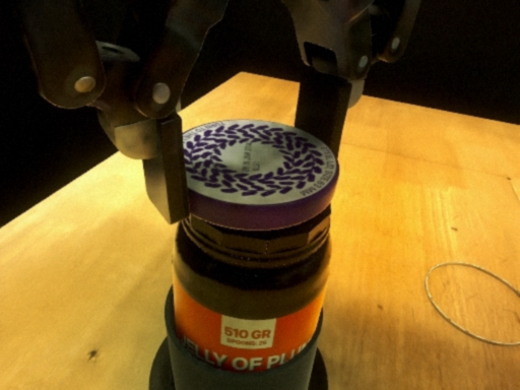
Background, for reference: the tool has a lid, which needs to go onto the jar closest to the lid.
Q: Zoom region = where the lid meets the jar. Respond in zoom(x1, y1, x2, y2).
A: zoom(120, 40, 420, 340)
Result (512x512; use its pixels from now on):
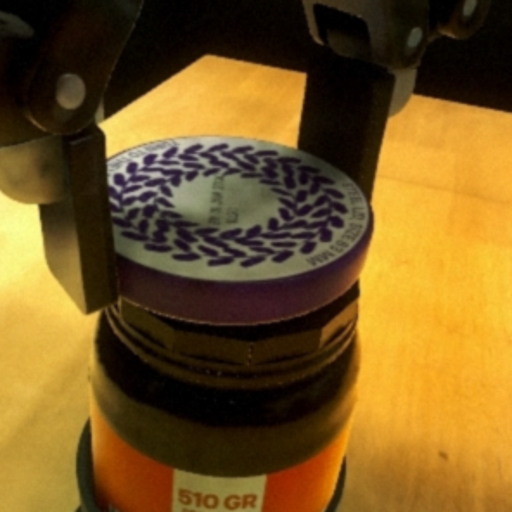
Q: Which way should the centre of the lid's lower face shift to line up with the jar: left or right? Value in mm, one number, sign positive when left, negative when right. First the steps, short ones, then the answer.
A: Leading end at x=223, y=233, jar at x=236, y=256
Gap along the axis ≈ 5.4 mm
Pushed straight on, it lands at x=222, y=252
Its miss has a component of 14.1 px left
Scale that way ≈ 4.24 px/mm
Offset = 14.1 / 4.24 = 3.3 mm
=> -3.3
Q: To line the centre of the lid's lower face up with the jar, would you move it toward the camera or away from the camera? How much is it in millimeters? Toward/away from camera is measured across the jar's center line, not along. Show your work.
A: Leading end at x=223, y=233, jar at x=236, y=256
Gap along the axis ≈ 5.4 mm
Pushed straight on, it lands at x=222, y=252
Its miss has a component of 2.9 px away from the camera
Scale that way ≈ 2.33 px/mm
Offset = 2.9 / 2.33 = 1.2 mm
=> toward, 1.2 mm
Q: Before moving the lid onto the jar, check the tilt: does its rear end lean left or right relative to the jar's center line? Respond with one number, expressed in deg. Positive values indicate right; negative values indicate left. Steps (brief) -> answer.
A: Leading end at x=223, y=233
10 mm back along its center line: x=226, y=195
If it were straight, that would be at x=227, y=194
The difference has a component of 0.8 px left
At about 4.49 px/mm, that's 0.8 / 4.49 = 0.2 mm
Its rear end leans asin(0.2 / 10) = 1° that way, so its leading end points right
=> -1
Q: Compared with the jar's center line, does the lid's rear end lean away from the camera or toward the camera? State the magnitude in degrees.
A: toward, 1°
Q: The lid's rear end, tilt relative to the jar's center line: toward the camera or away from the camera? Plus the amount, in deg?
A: toward, 1°
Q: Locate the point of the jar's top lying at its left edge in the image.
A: x=109, y=245
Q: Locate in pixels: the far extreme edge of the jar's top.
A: x=240, y=197
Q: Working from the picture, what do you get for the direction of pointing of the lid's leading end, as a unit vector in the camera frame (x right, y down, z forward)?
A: [-0.07, 0.81, 0.58]
